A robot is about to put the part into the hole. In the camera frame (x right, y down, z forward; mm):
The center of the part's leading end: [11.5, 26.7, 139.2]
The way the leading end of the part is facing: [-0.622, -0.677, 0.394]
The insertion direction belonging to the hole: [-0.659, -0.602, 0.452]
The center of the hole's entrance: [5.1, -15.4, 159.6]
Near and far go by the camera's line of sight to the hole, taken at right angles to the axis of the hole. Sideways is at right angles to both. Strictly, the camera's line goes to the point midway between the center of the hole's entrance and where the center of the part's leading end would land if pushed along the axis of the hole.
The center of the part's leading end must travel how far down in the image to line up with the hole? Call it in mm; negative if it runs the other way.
-26.7
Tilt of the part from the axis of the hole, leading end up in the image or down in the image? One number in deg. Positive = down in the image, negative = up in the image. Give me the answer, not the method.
-5
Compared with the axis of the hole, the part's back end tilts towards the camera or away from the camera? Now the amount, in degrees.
away, 3°
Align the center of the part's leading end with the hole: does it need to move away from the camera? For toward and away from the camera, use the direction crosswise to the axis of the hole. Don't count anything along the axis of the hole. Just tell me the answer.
yes
